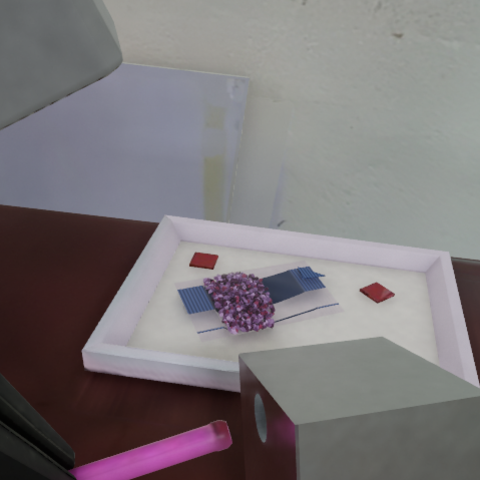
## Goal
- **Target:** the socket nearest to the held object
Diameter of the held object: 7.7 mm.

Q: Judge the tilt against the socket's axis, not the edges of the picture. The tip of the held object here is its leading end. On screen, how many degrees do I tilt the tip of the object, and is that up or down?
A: 9°, down
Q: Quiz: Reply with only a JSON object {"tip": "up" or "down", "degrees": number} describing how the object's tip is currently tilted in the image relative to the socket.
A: {"tip": "up", "degrees": 9}
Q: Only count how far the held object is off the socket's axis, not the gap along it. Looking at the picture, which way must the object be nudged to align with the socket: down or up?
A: Up
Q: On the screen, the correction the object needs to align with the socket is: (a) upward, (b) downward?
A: (a) upward
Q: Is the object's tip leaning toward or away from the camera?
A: It's leaning toward the camera.
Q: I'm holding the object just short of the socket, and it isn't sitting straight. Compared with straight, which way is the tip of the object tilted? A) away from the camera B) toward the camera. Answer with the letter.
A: B
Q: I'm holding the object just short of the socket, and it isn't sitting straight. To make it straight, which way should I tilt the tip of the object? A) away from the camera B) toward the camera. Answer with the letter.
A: A
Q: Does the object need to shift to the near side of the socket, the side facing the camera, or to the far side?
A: near
